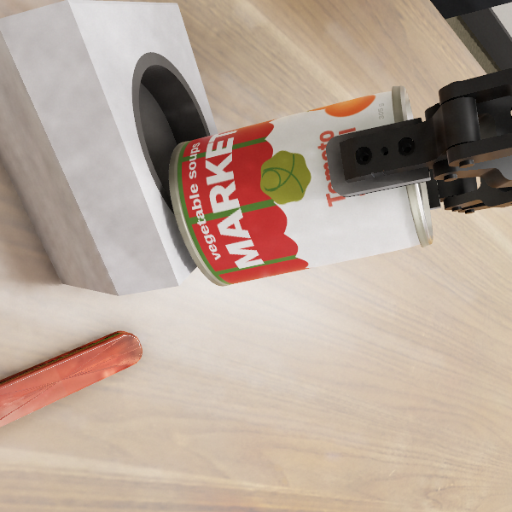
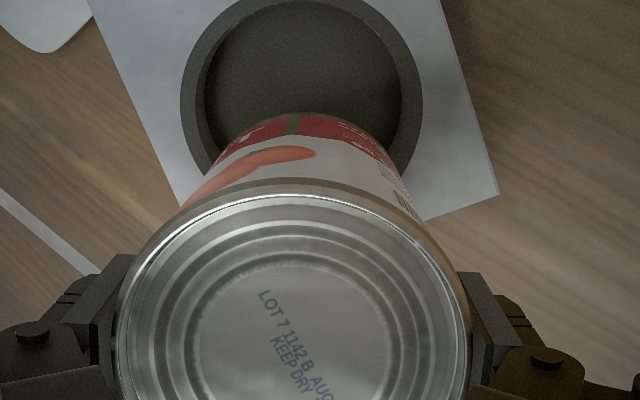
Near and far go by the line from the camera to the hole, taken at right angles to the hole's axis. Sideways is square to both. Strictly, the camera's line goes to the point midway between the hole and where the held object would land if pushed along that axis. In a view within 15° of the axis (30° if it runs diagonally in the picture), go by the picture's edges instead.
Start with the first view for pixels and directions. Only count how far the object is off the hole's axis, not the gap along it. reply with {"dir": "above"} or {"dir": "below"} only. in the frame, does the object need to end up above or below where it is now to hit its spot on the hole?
{"dir": "above"}

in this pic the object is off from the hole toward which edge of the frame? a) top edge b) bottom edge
b

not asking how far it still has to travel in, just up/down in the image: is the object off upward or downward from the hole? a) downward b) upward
a

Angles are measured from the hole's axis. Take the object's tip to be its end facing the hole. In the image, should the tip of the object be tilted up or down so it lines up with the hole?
up

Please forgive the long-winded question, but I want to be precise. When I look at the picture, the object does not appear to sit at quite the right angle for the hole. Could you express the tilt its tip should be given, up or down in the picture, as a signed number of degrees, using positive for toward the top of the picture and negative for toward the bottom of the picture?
+1.8°

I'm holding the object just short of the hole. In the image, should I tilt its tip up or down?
Up
